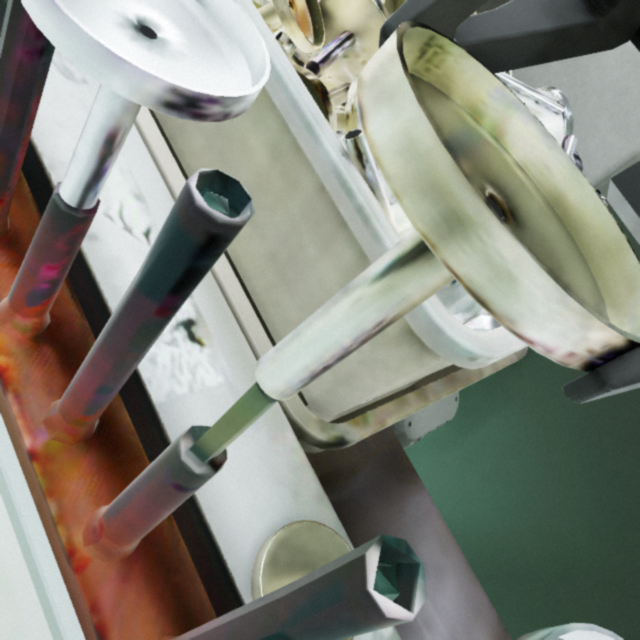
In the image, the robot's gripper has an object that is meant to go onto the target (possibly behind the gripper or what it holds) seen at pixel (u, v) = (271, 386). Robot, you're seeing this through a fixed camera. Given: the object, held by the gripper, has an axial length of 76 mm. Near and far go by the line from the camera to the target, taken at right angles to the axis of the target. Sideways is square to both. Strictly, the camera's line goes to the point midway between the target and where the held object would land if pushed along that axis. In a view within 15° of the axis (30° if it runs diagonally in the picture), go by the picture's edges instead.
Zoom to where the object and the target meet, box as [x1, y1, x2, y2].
[190, 280, 360, 450]
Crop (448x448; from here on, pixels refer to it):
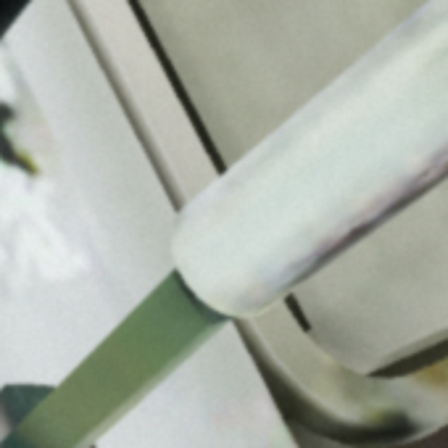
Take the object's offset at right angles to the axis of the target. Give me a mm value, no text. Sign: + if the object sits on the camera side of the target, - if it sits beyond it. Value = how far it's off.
2.5
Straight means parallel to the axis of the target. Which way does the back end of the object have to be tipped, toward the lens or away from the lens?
Toward the lens
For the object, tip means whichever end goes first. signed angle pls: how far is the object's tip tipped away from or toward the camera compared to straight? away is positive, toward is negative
-4°
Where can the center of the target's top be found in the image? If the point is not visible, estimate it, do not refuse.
(215, 281)
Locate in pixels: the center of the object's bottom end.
(226, 257)
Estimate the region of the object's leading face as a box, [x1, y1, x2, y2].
[171, 199, 279, 317]
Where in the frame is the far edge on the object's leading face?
(260, 228)
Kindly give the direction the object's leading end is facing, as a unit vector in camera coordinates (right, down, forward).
[-0.62, 0.51, 0.60]
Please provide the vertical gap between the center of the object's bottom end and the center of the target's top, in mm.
6.2 mm
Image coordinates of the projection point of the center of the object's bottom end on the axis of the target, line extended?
(249, 253)
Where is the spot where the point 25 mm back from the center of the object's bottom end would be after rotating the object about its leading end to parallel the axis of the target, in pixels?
(381, 123)
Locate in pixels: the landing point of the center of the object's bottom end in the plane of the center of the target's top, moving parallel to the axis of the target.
(193, 285)
